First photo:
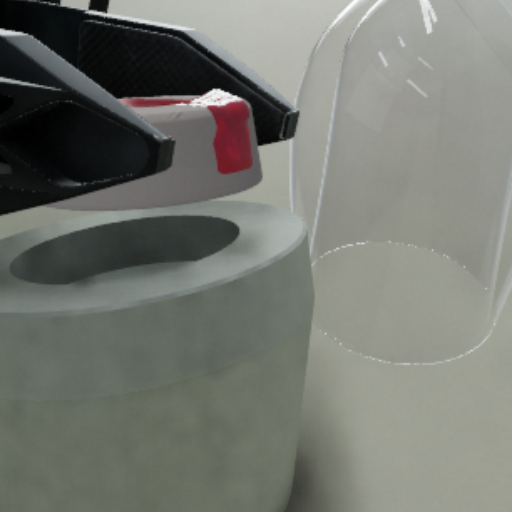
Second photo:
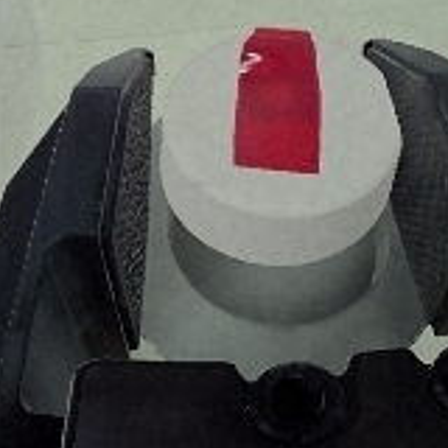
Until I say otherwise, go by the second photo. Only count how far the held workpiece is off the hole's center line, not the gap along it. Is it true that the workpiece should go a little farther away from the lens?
No

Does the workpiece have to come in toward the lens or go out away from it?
in

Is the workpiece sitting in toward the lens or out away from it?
out

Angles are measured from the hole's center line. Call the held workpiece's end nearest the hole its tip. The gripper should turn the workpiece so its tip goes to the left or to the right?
So the tip goes to the left.

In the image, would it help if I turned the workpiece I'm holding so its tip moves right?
No

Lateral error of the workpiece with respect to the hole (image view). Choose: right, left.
Left

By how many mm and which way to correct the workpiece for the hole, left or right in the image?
3.3 mm right

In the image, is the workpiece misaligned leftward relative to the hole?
Yes
